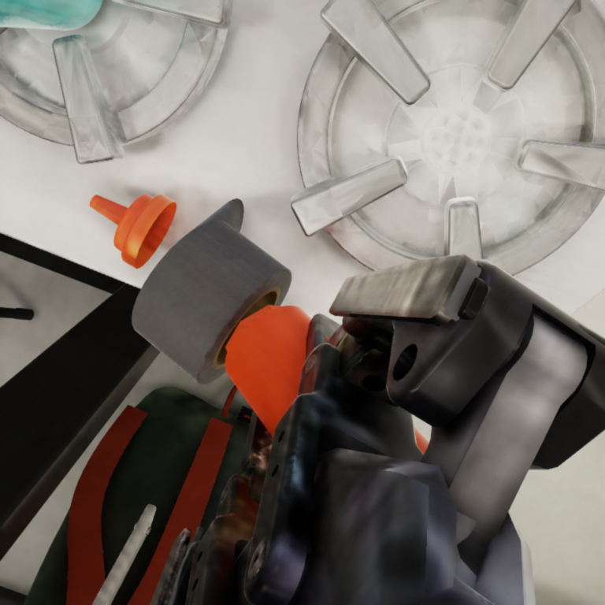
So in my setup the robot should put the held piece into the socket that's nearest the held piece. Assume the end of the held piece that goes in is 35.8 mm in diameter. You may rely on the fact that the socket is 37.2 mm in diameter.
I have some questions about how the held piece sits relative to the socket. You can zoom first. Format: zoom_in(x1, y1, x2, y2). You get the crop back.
zoom_in(100, 190, 340, 430)
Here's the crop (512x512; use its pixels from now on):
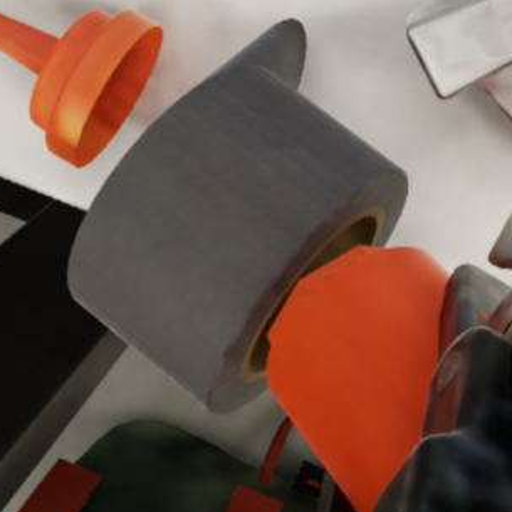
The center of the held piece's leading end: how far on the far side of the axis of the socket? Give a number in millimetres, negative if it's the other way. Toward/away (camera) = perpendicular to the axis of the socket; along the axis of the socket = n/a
-20
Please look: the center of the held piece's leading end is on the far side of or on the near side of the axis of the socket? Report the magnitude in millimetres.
near side, 20 mm
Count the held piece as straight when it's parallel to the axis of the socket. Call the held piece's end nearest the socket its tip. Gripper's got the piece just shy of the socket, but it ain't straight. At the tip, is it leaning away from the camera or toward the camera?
Away
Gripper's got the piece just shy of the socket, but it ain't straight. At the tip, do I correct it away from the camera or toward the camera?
Toward
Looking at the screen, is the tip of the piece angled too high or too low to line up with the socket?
Too high
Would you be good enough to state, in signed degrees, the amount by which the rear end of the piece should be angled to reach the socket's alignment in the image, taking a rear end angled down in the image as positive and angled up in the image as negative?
-11°
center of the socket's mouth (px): [315, 294]
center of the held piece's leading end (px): [344, 311]
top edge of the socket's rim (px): [375, 218]
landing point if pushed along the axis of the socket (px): [297, 275]
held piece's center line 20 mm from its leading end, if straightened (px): [436, 384]
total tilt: 27 degrees
